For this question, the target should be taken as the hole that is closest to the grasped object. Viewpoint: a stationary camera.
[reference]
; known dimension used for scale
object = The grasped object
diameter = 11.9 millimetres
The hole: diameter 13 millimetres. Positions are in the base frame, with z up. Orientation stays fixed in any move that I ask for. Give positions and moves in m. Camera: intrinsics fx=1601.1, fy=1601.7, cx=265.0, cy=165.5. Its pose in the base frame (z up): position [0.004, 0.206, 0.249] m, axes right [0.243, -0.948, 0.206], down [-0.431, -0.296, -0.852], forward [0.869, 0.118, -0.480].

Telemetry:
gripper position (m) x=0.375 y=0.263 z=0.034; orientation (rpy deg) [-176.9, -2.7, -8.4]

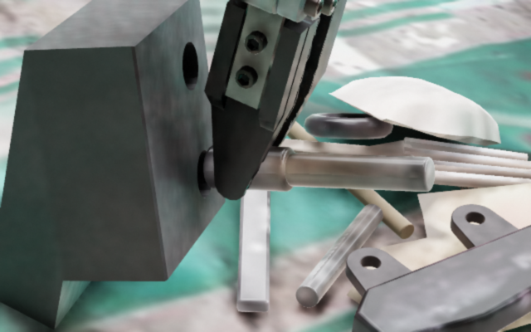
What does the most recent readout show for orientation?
[-176.9, -2.7, -8.4]
